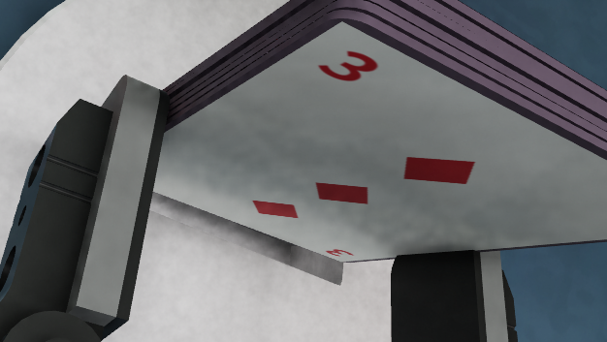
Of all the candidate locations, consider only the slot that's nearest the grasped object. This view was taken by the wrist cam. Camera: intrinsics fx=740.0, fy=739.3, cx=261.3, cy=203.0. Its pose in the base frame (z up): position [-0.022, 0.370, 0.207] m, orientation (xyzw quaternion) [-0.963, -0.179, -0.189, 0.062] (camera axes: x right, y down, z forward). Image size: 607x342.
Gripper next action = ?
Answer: Tilt the grasped object's rear end 3° down in the image and 4° towards the camera, pivoting on its leading end. Turn it 2° clockwise, as seen from its rear end. Move the grasped object 3.2 mm down in the image and 6.1 mm away from the camera. Then slide it straight in.
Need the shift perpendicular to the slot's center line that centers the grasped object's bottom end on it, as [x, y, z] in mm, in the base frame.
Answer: [6.9, 0.0, 0.0]
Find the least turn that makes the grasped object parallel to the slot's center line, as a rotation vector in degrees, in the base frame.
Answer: [5, -3, 0]
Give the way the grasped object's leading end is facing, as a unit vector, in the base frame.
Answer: [-0.04, -0.08, -1.00]
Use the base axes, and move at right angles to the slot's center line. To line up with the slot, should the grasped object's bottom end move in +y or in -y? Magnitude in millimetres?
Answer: 0.0 mm
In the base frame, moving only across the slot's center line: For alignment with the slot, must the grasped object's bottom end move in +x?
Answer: Yes
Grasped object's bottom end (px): x=228, y=206
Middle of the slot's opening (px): x=231, y=220
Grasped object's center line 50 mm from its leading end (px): x=363, y=170
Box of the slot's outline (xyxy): [102, 145, 343, 285]
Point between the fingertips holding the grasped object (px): x=298, y=195
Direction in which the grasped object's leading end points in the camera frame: [-0.45, 0.11, 0.89]
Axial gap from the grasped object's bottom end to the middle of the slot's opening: 15.8 mm
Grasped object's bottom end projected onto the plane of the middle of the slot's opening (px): x=204, y=209
